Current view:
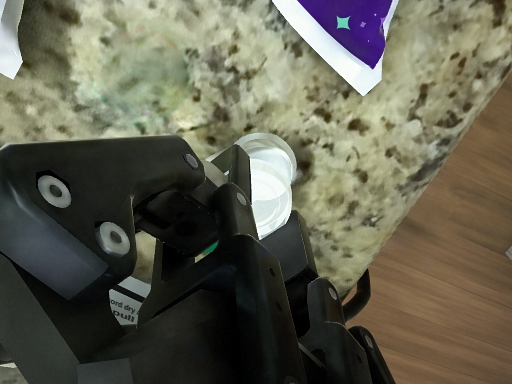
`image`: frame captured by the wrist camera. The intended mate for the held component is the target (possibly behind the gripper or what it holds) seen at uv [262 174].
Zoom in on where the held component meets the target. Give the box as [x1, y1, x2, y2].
[170, 120, 320, 270]
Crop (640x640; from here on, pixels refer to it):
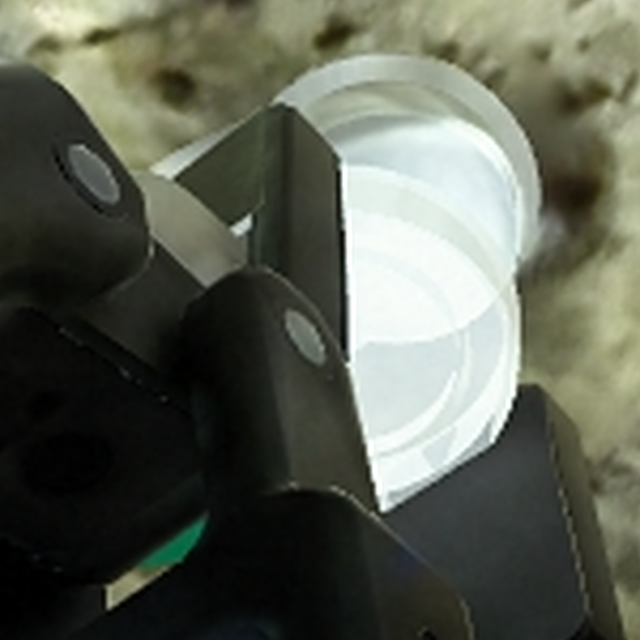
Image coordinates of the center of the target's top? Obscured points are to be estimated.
[392, 231]
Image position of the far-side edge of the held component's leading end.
[358, 471]
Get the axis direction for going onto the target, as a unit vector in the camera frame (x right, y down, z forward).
[-0.05, -0.47, 0.88]
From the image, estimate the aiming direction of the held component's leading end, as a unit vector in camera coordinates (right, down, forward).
[0.02, -0.51, 0.86]
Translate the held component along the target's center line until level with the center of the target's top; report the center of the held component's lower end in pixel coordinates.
[332, 218]
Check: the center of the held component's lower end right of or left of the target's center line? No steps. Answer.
Left
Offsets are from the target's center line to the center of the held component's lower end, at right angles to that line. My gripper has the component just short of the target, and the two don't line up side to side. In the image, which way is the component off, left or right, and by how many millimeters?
Left, 5.8 mm
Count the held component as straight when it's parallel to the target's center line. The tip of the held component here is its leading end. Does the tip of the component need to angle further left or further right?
Further left
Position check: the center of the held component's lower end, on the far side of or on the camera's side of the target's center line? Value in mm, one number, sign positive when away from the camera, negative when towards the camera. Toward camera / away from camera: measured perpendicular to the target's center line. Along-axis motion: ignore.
-2.2
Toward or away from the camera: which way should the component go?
Away from the camera
